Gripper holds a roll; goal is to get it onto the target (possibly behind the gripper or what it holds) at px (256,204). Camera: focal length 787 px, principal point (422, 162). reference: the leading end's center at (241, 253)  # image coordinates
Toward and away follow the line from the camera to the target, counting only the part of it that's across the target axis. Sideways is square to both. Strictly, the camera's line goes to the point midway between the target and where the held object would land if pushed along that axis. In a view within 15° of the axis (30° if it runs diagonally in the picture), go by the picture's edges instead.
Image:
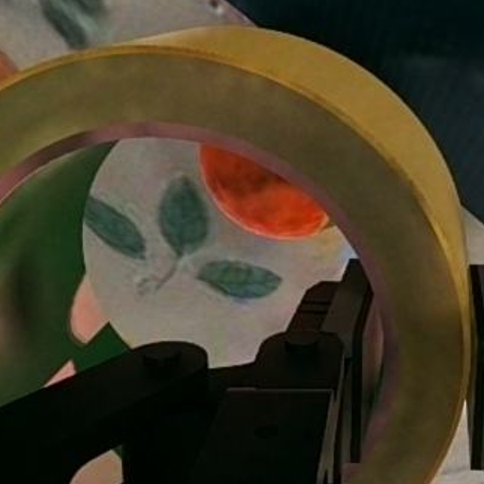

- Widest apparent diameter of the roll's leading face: 454 px
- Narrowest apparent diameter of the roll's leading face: 416 px
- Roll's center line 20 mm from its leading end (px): (215, 286)
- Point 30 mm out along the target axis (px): (208, 285)
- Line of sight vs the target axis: 46°
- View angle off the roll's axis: 25°
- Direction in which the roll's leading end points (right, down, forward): [0.04, -0.23, 0.97]
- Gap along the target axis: 24.1 mm
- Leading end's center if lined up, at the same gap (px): (219, 268)
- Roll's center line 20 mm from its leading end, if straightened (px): (204, 317)
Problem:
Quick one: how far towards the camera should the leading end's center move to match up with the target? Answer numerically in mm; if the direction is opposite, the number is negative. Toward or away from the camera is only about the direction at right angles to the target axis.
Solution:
-8.4
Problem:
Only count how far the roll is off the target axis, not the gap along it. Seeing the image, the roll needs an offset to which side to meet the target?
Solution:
The left
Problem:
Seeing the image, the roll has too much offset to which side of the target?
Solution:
The right
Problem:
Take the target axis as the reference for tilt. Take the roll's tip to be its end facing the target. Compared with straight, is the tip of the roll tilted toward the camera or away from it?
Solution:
The tip is tilted 24° away from the camera.
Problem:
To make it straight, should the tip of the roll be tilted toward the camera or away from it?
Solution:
The tip should be tilted 24° toward the camera.
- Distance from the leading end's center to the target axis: 8.8 mm
